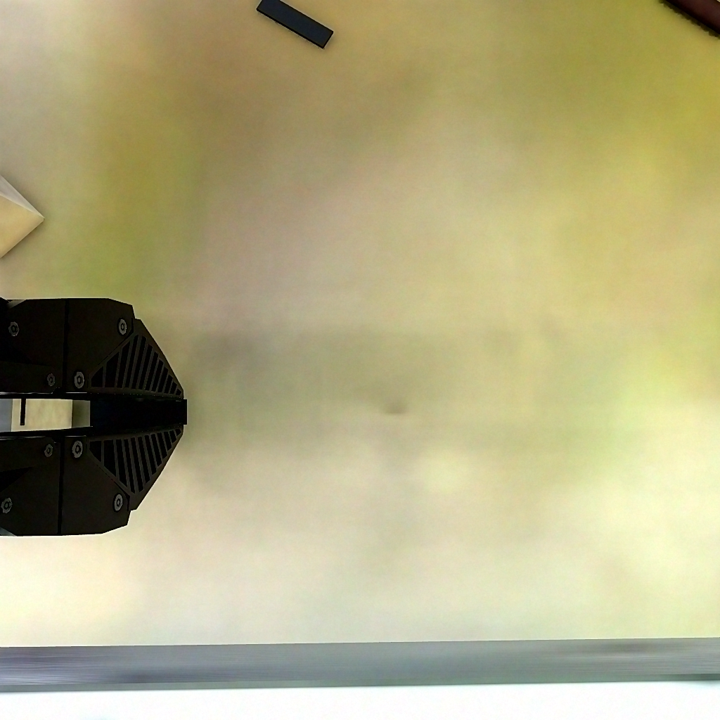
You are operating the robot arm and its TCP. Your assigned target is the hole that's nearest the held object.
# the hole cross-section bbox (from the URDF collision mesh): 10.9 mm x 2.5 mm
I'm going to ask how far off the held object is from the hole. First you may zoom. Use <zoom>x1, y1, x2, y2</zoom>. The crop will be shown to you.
<zoom>0, 280, 230, 510</zoom>
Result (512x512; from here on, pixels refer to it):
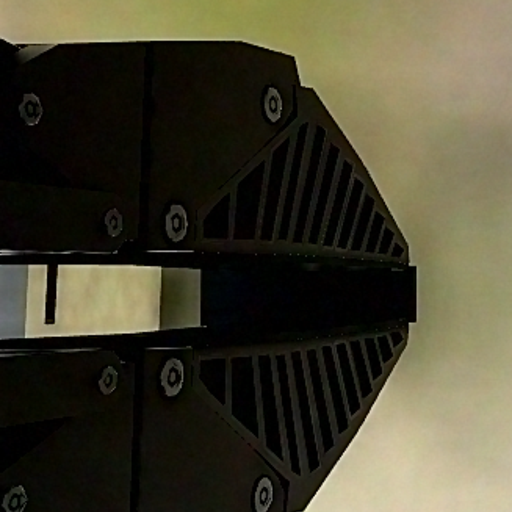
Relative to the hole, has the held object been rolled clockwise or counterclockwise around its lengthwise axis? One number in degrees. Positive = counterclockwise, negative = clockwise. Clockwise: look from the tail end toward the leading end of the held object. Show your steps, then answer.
Across its leading end, its midline runs from (201,325) to (202,269)
Matched to the hole, that would run from (201,325) to (203,269)
So it's rolled about 1° counterclockwise
Final answer: 1
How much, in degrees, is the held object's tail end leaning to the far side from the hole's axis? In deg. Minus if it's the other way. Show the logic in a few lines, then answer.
Leading end at (202,297)
30 mm back along its center line: (370,294)
If it were straight, that would be at (374,297)
The difference has a component of 3.2 px to the near side
At about 1.92 px/mm, that's 3.2 / 1.92 = 1.7 mm
Its tail end leans asin(1.7 / 30) = 3° that way, so its leading end points to the far side
Final answer: -3
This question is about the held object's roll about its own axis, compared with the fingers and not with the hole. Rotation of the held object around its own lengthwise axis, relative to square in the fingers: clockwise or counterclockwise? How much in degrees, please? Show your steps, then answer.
Across its leading end, its midline runs from (201,325) to (202,269)
Square in the fingers, that would run from (201,325) to (203,269)
So it's rolled about 2° counterclockwise
Final answer: counterclockwise, 2 degrees
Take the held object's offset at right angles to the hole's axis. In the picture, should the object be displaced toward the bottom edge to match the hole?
No
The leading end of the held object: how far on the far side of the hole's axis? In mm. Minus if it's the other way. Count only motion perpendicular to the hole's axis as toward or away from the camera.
3.8
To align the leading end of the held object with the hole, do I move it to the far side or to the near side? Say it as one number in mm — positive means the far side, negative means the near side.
-3.8
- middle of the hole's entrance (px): (51,287)
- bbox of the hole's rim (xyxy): [45, 255, 57, 319]
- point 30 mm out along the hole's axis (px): (227,287)
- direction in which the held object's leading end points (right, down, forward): [-1.00, 0.02, 0.03]
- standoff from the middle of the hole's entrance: 23.9 mm
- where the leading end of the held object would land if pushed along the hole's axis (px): (64,297)
